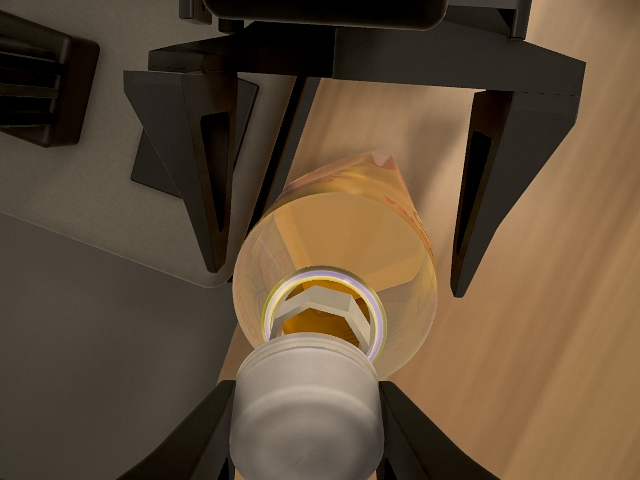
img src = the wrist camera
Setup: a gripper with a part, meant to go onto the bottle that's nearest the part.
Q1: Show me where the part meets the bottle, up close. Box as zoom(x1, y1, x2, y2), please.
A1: zoom(150, 200, 430, 480)
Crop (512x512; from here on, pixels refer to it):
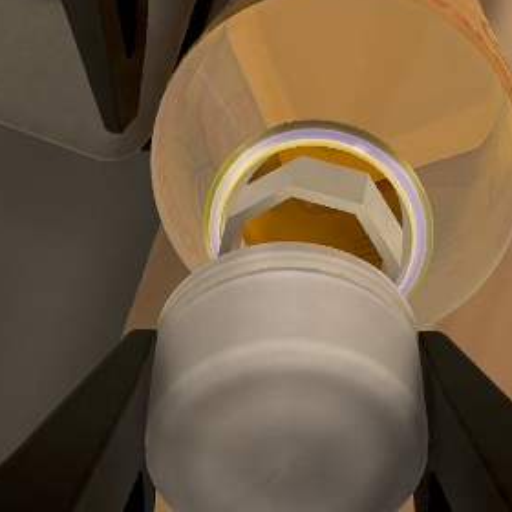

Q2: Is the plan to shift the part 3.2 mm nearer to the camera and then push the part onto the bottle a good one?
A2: Not yet. Swing the part's tail end 10.8° to the left and 11.9° nearer to the camera, pivoting on its leading end. Then make that move, and slide it straight on.

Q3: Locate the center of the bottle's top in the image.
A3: (304, 276)

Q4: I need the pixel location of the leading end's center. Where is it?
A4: (286, 349)

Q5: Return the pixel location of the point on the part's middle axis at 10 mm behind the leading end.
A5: (287, 416)

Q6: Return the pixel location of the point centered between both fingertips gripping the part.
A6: (286, 373)

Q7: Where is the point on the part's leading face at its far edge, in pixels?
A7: (255, 444)

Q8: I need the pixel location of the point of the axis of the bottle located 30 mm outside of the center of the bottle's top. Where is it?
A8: (268, 404)

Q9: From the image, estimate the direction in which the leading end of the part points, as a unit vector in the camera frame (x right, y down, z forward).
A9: [-0.02, -0.45, 0.89]

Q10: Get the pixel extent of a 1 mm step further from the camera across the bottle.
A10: 7.4

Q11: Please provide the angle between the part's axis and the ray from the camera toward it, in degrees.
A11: 41.8

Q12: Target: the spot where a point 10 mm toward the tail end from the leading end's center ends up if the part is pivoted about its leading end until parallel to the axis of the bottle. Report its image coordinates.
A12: (274, 396)

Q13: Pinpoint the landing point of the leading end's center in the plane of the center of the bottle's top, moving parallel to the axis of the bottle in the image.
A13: (300, 299)
